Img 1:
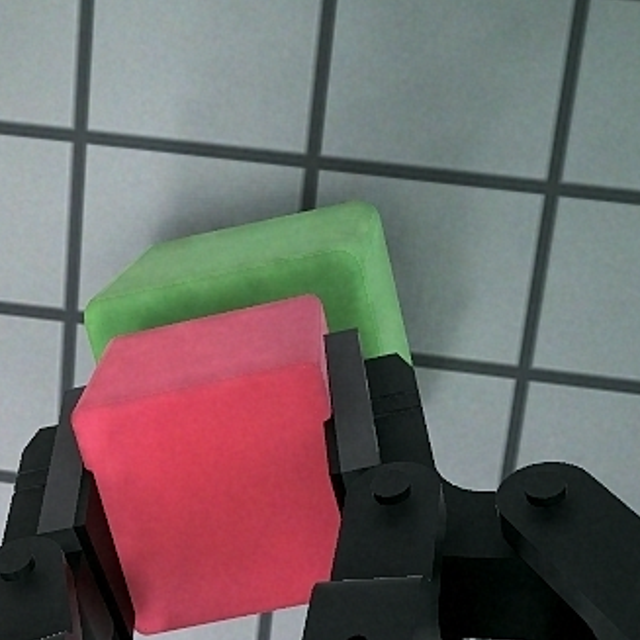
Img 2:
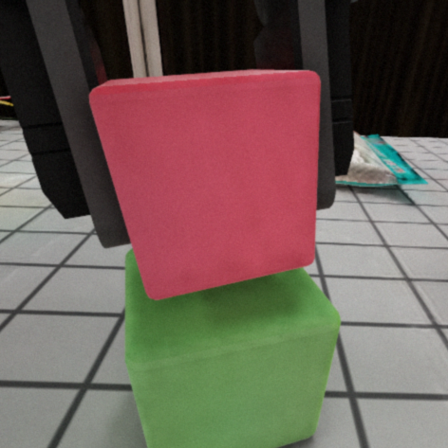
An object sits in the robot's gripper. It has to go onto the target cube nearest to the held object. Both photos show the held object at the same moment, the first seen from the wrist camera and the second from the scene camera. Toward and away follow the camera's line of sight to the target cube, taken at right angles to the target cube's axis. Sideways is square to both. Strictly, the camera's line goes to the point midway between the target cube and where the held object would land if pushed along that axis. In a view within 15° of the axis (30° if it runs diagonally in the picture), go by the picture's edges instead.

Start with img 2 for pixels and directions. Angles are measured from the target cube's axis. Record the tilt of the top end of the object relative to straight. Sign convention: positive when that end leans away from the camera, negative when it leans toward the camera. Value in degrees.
2°

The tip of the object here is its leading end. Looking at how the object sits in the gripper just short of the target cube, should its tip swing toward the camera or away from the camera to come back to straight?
Its tip should swing 2° away from the camera.

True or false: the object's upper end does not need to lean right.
false

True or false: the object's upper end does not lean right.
true

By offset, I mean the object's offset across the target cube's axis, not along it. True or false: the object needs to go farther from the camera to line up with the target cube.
True
